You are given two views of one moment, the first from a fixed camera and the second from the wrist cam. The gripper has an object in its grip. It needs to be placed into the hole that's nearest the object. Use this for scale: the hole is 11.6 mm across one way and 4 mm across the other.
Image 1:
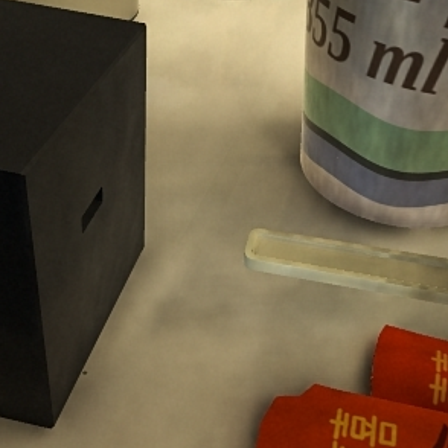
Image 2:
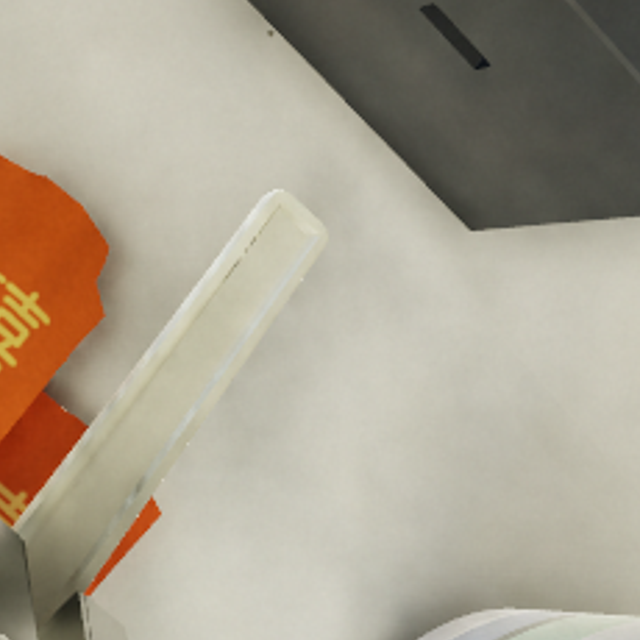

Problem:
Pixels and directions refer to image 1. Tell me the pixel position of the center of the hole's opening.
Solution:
[92, 209]
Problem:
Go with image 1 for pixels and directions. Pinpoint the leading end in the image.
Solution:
[246, 247]
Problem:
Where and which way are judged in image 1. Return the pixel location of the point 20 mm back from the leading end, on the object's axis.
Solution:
[349, 264]
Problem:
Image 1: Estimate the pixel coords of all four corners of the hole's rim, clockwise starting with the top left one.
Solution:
[102, 185], [102, 201], [82, 234], [81, 218]
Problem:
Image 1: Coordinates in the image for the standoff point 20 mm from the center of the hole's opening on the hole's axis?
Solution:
[189, 229]
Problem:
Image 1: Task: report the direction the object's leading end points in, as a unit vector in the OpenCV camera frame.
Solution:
[-0.98, -0.17, 0.08]
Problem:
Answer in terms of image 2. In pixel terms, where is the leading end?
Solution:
[302, 210]
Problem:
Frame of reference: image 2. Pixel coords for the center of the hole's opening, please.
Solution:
[455, 37]
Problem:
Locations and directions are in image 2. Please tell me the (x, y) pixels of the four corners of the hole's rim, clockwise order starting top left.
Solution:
[417, 8], [434, 2], [492, 66], [475, 70]
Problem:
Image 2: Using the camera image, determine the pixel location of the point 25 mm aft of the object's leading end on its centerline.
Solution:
[185, 370]
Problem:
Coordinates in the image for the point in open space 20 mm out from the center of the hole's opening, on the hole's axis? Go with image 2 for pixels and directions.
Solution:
[367, 149]
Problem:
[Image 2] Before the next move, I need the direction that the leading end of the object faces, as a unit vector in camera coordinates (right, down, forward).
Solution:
[0.56, -0.77, 0.32]
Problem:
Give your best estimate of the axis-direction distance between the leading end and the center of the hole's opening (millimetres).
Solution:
31.9 mm
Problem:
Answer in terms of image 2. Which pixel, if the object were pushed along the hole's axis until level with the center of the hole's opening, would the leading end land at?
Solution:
[445, 27]
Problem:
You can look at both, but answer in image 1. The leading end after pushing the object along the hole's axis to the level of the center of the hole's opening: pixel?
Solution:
[89, 215]
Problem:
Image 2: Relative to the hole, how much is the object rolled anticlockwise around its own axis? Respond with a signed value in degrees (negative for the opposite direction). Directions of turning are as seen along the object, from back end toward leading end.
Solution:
2
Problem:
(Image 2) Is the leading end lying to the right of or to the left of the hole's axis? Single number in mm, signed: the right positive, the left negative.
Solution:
-1.7
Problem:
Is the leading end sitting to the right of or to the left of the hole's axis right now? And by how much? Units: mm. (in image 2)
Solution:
Left, 1.7 mm
